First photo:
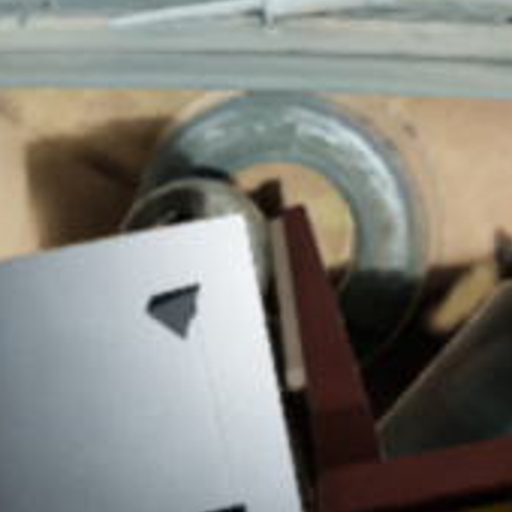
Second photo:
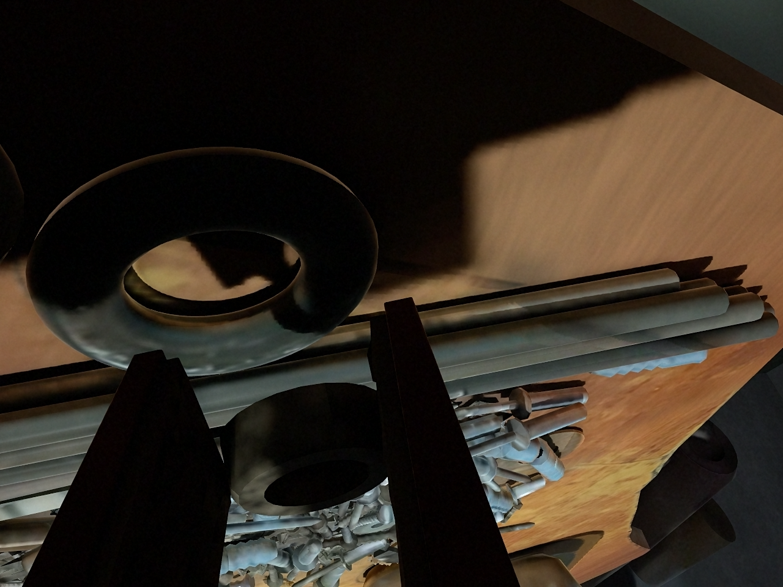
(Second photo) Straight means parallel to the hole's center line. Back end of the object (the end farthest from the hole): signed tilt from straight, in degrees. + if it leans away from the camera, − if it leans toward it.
-2°

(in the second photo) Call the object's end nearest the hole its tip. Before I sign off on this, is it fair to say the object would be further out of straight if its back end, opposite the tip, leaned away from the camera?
No

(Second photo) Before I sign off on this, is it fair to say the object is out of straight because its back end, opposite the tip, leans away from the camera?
No

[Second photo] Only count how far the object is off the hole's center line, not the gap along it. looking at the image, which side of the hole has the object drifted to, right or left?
right
